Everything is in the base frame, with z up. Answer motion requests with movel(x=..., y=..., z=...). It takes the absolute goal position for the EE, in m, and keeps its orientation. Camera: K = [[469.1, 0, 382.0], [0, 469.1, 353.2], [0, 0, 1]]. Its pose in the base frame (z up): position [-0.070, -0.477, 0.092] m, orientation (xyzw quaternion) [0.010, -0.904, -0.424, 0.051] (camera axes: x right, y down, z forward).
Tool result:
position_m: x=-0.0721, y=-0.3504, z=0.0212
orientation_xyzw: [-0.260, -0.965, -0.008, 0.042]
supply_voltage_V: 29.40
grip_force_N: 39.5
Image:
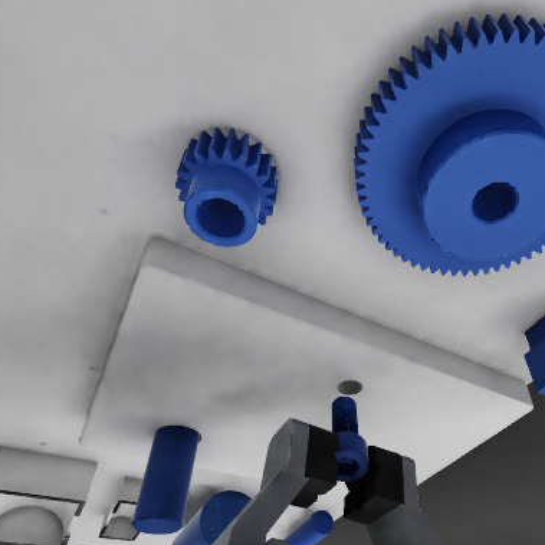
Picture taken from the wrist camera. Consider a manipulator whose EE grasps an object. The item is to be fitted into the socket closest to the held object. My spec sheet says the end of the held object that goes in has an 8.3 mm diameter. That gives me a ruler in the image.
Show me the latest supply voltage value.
29.40 V
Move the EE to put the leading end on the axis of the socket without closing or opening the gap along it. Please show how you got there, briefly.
Now at x=-0.0721, y=-0.3504, z=0.0212
Move by x=-0.0025, y=0.0053, z=0.0000
x: -0.0721 - 0.0025 = -0.0746
y: -0.3504 + 0.0053 = -0.3451
z: 0.0212 + 0.0000 = 0.0212
Answer: movel(x=-0.0746, y=-0.3451, z=0.0212)
